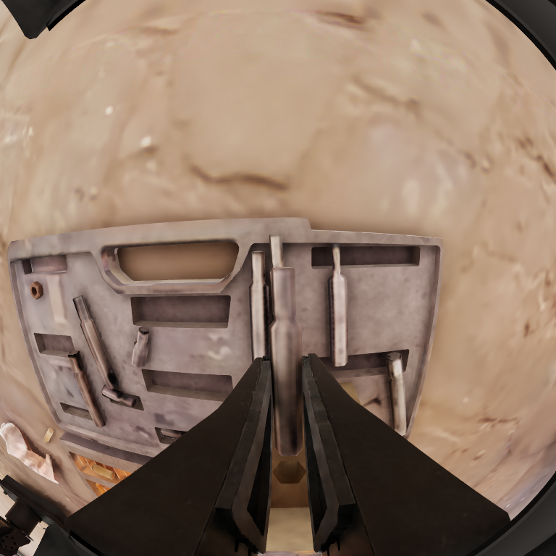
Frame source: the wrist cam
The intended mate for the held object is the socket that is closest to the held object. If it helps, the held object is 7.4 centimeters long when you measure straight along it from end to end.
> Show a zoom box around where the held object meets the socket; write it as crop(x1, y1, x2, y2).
crop(180, 370, 340, 530)
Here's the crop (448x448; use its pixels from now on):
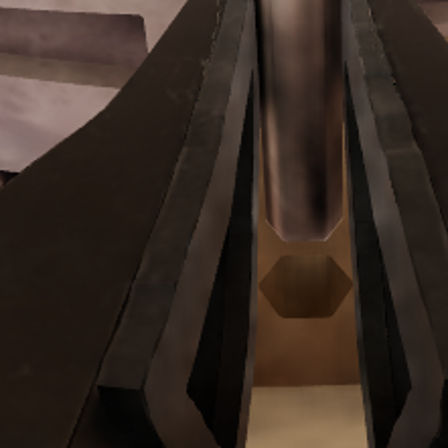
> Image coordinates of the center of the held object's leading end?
[304, 223]
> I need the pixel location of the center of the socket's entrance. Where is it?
[305, 285]
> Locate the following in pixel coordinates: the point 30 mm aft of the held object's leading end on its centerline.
[299, 54]
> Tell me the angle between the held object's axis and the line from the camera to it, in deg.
48°
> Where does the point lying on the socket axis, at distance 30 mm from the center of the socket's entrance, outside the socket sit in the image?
[302, 157]
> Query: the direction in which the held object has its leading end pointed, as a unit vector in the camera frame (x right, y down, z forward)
[0.04, 0.99, 0.10]
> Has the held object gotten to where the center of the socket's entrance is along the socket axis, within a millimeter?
no
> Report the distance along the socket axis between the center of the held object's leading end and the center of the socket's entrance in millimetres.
16 mm
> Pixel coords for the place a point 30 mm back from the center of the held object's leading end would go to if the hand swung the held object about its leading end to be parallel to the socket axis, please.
[300, 67]
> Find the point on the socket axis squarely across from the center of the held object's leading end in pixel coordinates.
[304, 222]
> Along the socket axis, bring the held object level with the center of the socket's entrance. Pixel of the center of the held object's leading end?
[306, 286]
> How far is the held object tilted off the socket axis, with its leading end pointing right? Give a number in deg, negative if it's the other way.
0
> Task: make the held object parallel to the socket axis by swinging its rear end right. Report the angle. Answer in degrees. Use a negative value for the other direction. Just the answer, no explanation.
0
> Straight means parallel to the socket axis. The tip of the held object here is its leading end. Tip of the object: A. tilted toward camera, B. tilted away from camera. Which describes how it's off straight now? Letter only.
A
